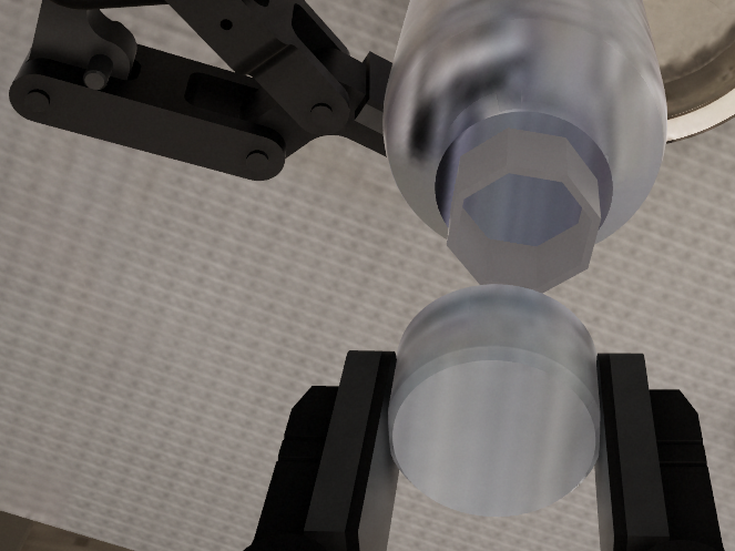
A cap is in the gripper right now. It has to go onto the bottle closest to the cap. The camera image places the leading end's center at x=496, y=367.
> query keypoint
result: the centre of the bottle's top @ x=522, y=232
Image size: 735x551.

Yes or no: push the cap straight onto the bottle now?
No. Move the cap 3.2 mm to the right and 11.7 mm nearer to the camera. Then slide it straight on.
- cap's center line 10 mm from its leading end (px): x=495, y=410
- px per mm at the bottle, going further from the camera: 5.1
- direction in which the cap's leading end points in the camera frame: [0.03, -0.47, 0.88]
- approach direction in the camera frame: [0.03, -0.48, 0.88]
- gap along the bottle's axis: 20.8 mm
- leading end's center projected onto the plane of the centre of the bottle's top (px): x=501, y=289
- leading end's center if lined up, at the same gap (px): x=520, y=307
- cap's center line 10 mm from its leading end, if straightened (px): x=494, y=411
